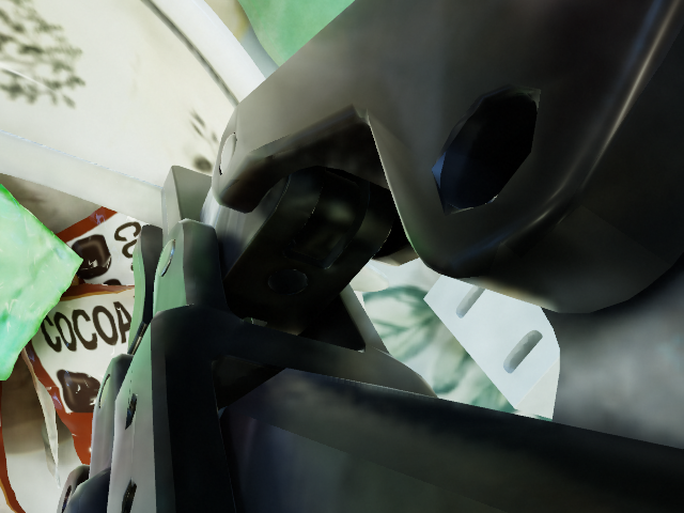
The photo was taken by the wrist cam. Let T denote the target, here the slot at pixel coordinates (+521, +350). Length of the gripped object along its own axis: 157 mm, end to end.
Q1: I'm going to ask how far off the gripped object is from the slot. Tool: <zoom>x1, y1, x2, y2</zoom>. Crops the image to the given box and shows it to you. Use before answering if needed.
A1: <zoom>350, 180, 590, 420</zoom>
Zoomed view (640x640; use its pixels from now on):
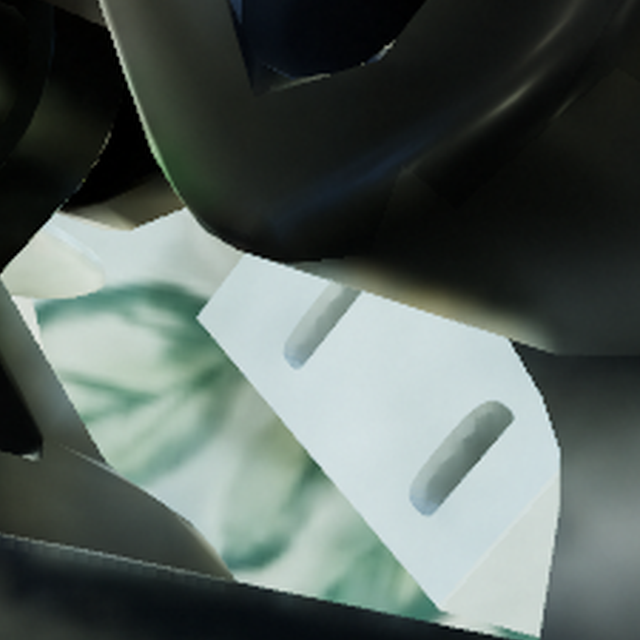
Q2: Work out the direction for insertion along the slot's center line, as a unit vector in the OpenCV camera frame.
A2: [0.75, 0.32, 0.58]
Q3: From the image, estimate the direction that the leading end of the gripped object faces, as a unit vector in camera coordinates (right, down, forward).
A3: [0.88, 0.32, 0.35]
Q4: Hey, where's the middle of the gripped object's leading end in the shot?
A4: [102, 282]
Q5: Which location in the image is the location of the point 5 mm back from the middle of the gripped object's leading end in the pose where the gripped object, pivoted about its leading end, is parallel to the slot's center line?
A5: [63, 267]
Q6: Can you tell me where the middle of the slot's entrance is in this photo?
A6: [457, 454]
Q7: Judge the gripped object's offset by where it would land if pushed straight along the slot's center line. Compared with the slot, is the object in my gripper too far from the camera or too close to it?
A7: It's too far from the camera.
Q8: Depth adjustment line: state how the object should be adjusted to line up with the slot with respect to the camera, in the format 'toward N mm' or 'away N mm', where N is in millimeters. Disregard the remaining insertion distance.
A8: toward 8.6 mm
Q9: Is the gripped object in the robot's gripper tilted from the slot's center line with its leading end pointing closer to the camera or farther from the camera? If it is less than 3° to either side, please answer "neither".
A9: closer
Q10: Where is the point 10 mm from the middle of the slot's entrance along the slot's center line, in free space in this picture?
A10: [403, 434]
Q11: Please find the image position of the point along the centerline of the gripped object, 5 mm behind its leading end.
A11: [56, 266]
